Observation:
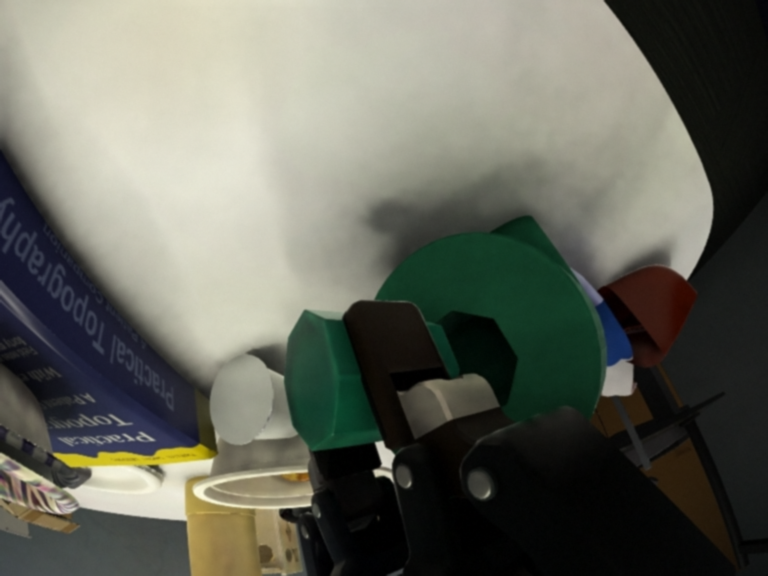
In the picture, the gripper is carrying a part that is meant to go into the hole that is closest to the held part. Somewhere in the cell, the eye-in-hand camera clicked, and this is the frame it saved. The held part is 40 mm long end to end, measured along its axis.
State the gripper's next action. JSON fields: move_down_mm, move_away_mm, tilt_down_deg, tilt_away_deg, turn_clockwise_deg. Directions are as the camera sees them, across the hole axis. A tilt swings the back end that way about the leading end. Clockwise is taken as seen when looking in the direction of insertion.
{"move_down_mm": 0.4, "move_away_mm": -10.1, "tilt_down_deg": 6, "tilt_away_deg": -17, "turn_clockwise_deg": 0}
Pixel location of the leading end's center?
[417, 374]
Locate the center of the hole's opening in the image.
[461, 367]
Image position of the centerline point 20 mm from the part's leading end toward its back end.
[365, 377]
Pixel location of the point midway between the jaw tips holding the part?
[347, 343]
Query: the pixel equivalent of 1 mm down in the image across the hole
2.8
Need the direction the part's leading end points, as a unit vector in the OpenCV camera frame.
[0.83, 0.10, 0.55]
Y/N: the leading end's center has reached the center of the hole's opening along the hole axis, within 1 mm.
No
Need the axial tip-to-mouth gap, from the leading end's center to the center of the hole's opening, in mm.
13.1
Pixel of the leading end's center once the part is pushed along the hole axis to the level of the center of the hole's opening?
[436, 371]
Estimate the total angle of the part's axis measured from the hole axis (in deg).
18
